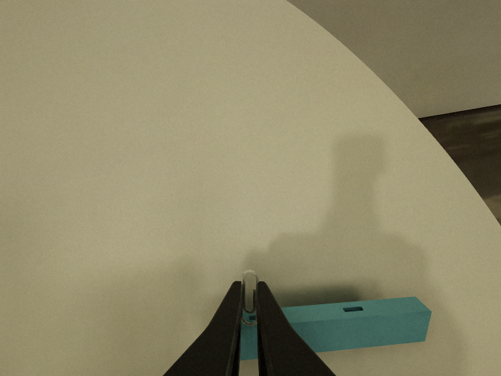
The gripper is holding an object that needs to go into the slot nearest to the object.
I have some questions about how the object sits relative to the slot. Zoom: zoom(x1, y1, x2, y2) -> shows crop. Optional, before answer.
zoom(190, 250, 310, 370)
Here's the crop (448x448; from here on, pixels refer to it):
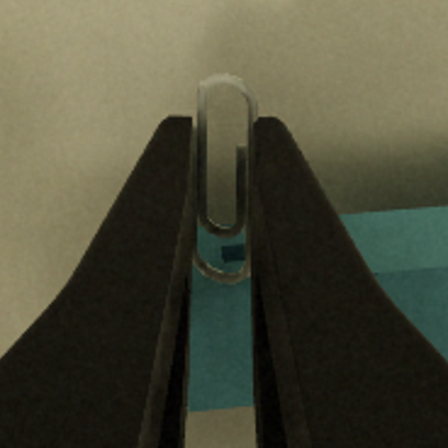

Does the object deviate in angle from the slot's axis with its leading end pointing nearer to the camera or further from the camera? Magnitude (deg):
Further, 5°

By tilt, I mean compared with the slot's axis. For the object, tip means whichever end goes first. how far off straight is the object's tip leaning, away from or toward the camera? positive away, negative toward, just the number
+5°

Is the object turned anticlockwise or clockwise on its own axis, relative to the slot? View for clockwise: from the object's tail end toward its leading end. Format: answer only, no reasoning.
Clockwise

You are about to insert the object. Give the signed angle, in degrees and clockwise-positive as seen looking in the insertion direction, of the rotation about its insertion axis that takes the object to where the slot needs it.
-24°

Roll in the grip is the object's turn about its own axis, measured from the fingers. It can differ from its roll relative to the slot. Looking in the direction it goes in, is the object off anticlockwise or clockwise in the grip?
clockwise

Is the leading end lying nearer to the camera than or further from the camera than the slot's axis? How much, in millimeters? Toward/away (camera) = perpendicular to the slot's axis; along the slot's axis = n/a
Nearer, 6.1 mm

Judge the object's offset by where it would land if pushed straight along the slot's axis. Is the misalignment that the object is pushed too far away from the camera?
No

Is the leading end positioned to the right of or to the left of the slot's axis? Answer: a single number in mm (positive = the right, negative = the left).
-4.6

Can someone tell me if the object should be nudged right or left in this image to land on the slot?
It should be nudged right.
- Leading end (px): (220, 281)
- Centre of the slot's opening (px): (259, 250)
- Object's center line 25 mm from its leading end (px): (221, 106)
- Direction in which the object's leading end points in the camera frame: [-0.01, 0.93, 0.35]
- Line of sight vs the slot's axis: 48°
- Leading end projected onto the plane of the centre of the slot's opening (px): (220, 289)
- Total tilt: 5°
